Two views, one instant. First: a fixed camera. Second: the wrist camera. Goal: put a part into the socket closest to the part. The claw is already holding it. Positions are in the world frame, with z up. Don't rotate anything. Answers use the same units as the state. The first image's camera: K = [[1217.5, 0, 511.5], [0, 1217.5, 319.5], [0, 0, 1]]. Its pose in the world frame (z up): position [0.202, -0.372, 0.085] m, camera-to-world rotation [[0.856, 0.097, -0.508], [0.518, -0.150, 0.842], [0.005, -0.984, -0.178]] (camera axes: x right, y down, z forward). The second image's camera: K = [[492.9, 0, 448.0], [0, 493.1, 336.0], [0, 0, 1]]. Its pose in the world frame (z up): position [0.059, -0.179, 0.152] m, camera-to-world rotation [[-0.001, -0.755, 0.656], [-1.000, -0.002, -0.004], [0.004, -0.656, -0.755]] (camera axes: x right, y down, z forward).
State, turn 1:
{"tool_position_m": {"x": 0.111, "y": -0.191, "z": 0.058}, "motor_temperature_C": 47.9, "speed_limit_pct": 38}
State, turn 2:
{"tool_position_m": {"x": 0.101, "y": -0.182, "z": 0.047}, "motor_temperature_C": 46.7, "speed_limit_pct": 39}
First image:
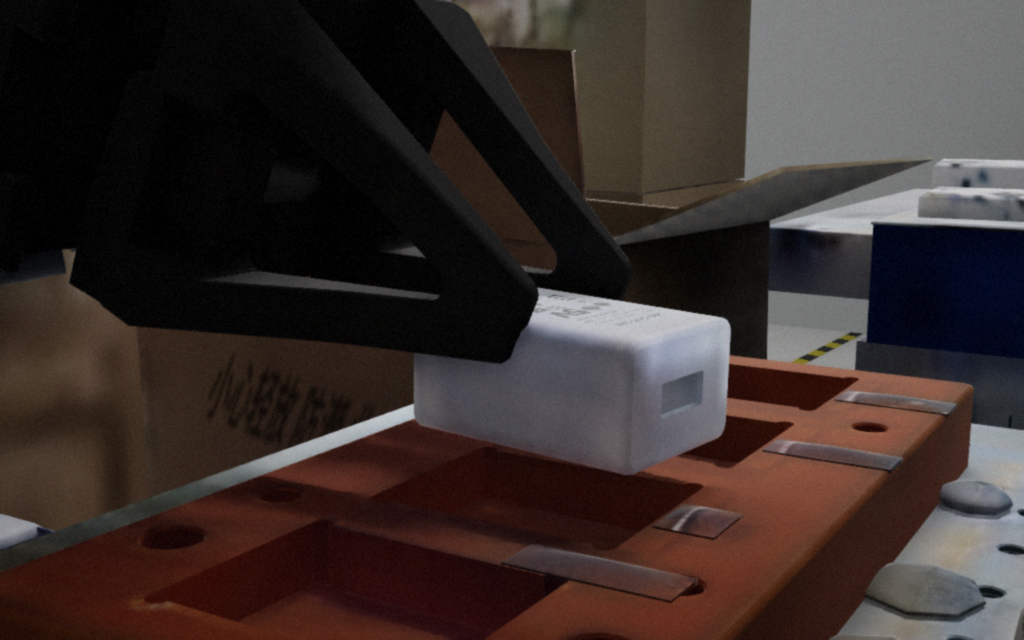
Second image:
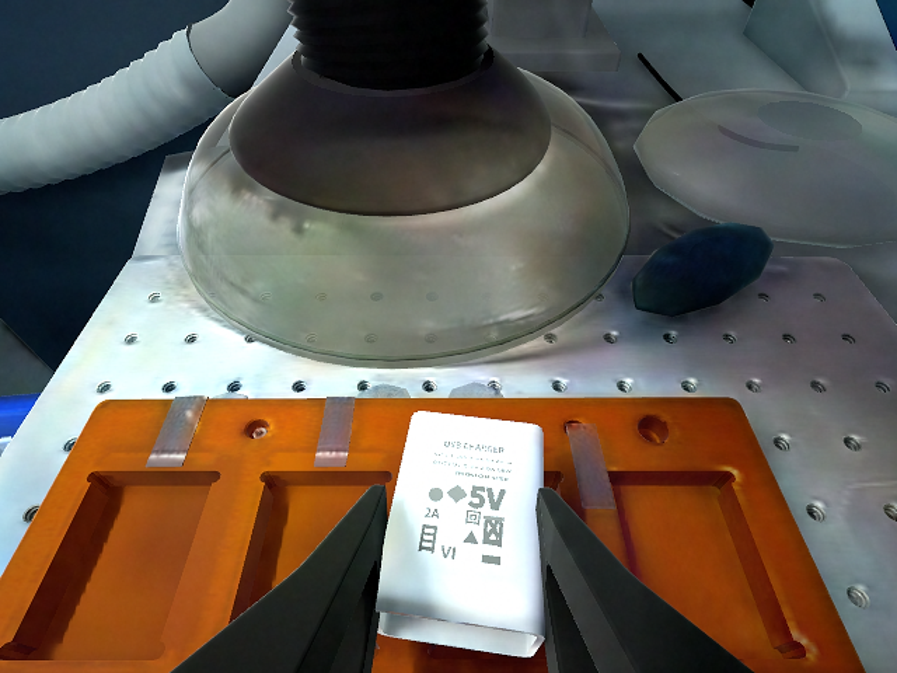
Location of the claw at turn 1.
{"x": 0.111, "y": -0.191, "z": 0.058}
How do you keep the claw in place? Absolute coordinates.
{"x": 0.101, "y": -0.182, "z": 0.047}
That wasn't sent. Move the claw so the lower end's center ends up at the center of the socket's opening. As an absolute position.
{"x": 0.101, "y": -0.192, "z": 0.039}
